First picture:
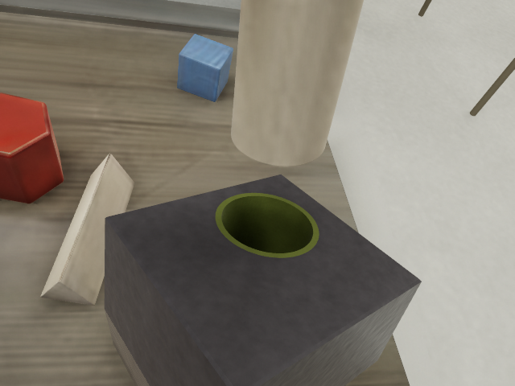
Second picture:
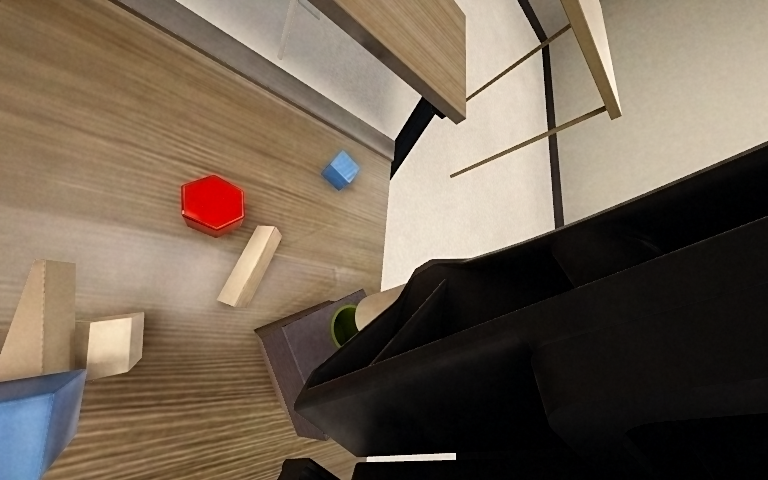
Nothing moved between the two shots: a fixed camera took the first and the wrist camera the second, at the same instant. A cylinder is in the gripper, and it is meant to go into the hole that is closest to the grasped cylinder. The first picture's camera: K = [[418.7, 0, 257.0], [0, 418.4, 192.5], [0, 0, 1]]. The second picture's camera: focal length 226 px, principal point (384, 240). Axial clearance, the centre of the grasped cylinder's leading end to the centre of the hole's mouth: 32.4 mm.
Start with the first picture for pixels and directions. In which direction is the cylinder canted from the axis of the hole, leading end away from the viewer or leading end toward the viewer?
Away
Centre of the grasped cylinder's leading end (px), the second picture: (373, 316)
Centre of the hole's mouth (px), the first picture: (267, 222)

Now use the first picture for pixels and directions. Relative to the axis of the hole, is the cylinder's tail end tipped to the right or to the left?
Left

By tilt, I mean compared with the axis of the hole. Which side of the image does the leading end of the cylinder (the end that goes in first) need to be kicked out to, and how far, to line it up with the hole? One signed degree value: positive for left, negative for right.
4°
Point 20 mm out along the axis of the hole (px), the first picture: (280, 174)
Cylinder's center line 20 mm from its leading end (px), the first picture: (287, 80)
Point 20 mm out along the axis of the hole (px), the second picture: (367, 322)
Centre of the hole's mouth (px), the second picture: (352, 328)
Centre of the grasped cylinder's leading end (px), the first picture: (278, 138)
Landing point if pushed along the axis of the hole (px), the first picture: (257, 220)
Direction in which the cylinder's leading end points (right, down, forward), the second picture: [-0.55, 0.36, 0.75]
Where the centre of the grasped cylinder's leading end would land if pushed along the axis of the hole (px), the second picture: (348, 327)

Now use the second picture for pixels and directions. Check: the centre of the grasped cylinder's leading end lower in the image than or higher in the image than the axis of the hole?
Higher
